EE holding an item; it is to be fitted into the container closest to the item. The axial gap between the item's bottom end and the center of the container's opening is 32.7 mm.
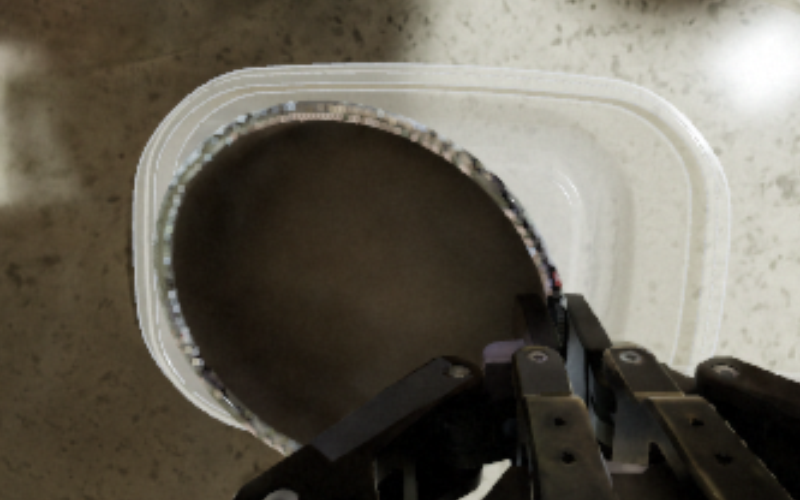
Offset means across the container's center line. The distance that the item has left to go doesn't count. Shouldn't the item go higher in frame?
No
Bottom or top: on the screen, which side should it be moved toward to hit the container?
bottom
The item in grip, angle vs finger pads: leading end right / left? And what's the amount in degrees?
right, 13.2°
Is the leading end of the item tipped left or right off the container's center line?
right
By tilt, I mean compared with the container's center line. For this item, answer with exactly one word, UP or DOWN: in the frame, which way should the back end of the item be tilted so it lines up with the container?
UP
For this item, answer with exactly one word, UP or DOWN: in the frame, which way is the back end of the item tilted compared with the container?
DOWN
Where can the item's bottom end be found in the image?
(372, 280)
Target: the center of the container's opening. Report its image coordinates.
(422, 267)
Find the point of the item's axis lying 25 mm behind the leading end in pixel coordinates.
(345, 318)
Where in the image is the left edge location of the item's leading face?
(234, 264)
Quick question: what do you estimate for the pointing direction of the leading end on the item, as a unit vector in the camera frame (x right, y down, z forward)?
[0.25, -0.38, 0.89]
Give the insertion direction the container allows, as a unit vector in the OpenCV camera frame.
[0.06, -0.14, 0.99]
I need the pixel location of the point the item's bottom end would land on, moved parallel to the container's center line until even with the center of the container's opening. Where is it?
(385, 261)
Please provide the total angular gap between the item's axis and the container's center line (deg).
19.0°
